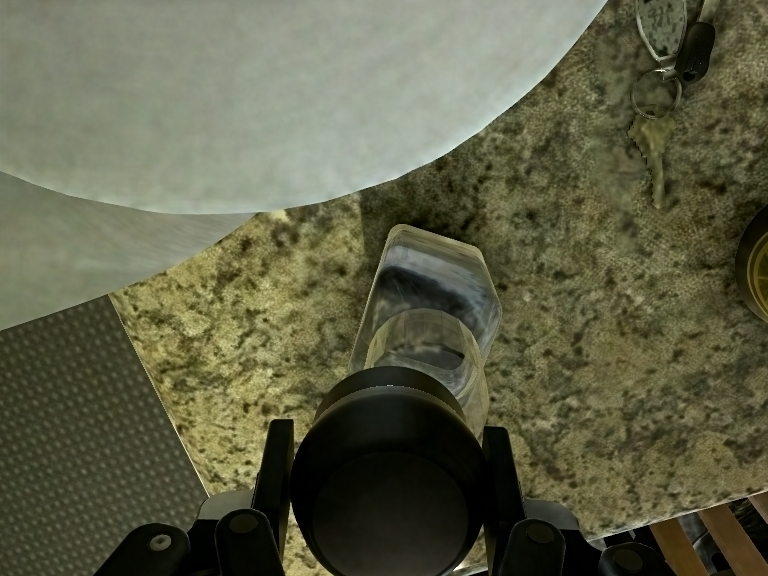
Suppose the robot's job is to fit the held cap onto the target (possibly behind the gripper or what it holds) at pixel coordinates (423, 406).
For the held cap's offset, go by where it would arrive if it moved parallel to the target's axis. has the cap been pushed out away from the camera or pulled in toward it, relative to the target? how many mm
pushed out away from the camera, 1 mm

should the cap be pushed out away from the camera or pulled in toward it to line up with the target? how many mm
pulled in toward the camera, 1 mm

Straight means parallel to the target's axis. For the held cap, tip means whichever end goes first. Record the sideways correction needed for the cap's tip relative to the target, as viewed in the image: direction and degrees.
Right, 3°

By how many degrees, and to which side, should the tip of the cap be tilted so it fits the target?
3° to the right

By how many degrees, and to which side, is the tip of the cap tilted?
3° to the left

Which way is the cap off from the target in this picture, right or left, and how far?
Left, 10 mm
